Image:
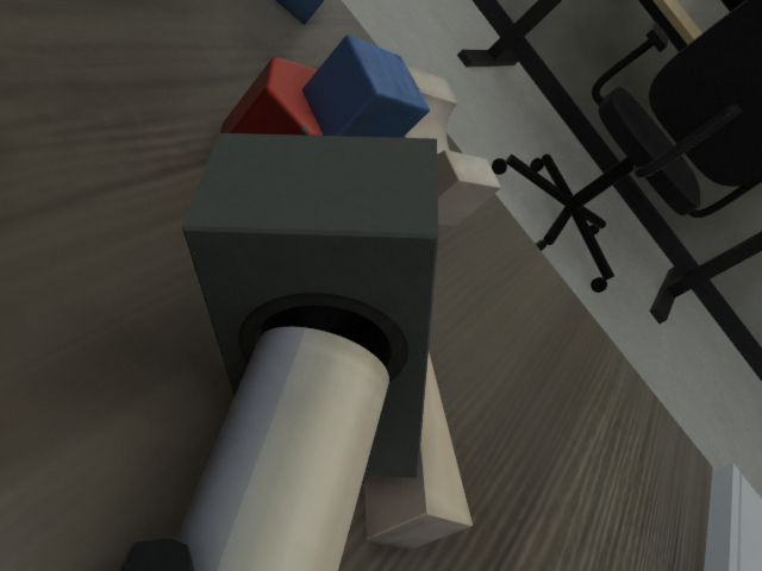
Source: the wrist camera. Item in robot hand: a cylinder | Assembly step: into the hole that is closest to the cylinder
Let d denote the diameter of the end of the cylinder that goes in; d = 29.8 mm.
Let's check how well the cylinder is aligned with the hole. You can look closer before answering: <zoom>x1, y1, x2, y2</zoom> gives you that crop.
<zoom>50, 141, 480, 571</zoom>
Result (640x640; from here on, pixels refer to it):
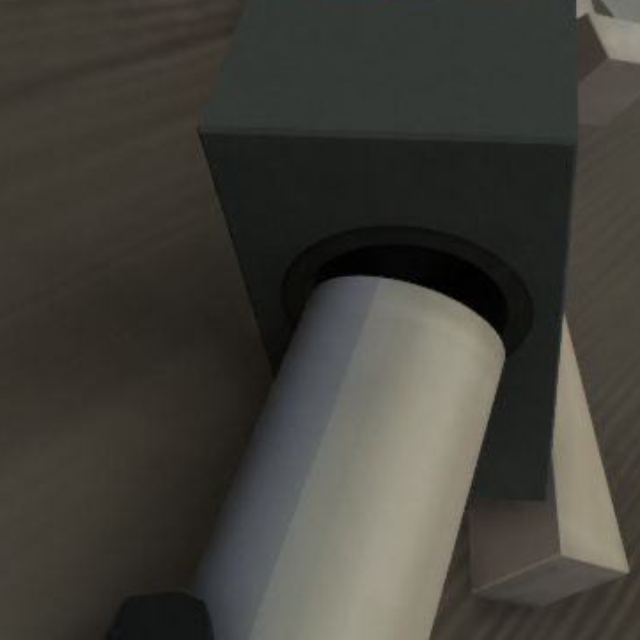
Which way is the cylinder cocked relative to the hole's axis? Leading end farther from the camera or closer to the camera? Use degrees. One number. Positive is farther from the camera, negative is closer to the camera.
-12
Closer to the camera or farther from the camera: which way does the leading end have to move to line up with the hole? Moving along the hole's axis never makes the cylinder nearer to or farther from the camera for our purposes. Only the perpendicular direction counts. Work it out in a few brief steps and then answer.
Leading end at x=408, y=326, hole at x=407, y=311
Gap along the axis ≈ 4.6 mm
Pushed straight in, it lands at x=411, y=301
Its miss has a component of 10.2 px closer to the camera
Scale that way ≈ 4.05 px/mm
Offset = 10.2 / 4.05 = 2.5 mm
Answer: Farther
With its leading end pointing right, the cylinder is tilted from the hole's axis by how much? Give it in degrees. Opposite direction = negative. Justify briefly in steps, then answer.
Leading end at x=408, y=326
30 mm back along its center line: x=338, y=530
If it were straight, that would be at x=380, y=522
The difference has a component of 42.0 px left
At about 7.96 px/mm, that's 42.0 / 7.96 = 5.3 mm
Its rear end leans asin(5.3 / 30) = 10° that way, so its leading end points right
Answer: 10
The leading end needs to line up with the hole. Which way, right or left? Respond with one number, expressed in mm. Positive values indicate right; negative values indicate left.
-0.5
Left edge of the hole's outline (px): x=304, y=297
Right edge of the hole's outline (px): x=507, y=324
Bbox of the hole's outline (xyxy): [305, 243, 508, 368]
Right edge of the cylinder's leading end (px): x=506, y=356
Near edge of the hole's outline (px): x=416, y=244
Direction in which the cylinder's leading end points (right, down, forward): [0.25, -0.81, 0.53]
